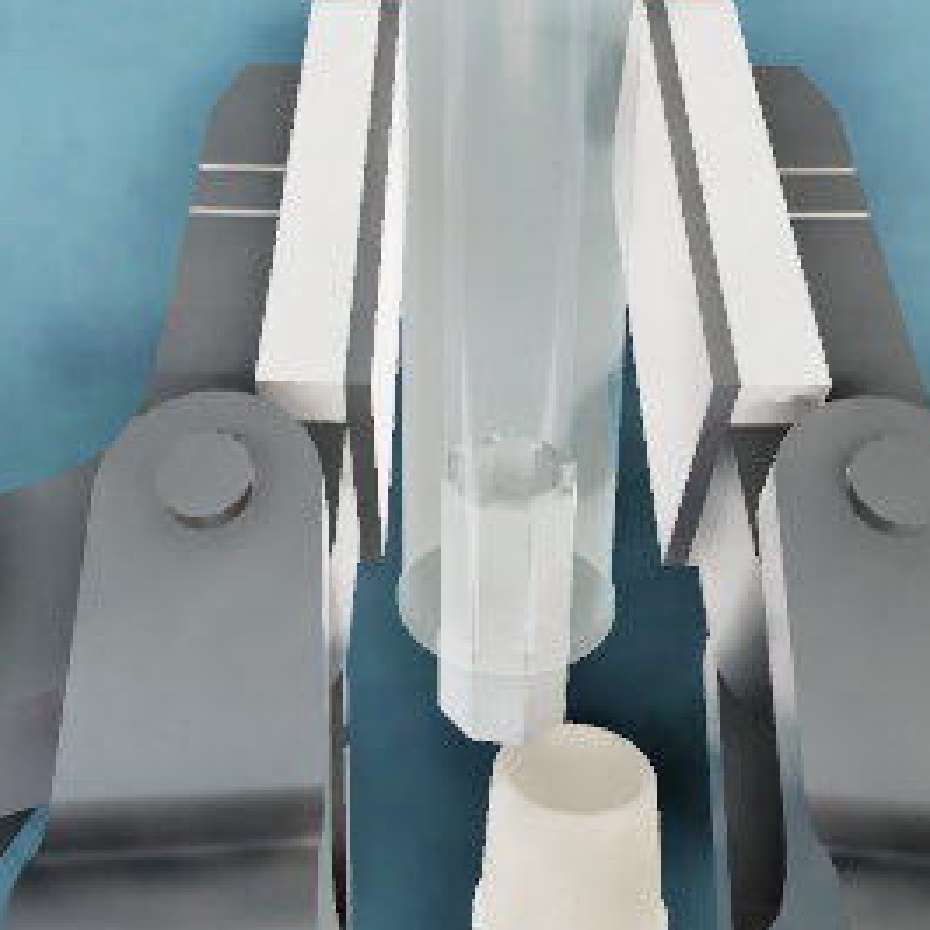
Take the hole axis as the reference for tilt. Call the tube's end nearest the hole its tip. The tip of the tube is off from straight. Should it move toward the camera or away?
toward

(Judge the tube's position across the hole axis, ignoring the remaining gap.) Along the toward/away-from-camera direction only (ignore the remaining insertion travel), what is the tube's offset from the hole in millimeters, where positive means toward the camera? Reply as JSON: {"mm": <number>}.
{"mm": -4.0}

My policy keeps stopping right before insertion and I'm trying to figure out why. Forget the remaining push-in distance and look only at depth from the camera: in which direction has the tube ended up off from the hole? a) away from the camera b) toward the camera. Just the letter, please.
a

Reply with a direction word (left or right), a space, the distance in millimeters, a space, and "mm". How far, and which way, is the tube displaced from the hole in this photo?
left 6.6 mm

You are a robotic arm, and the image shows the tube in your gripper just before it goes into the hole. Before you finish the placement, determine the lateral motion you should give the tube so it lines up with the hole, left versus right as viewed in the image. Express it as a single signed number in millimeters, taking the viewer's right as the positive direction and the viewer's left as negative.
+6.6 mm
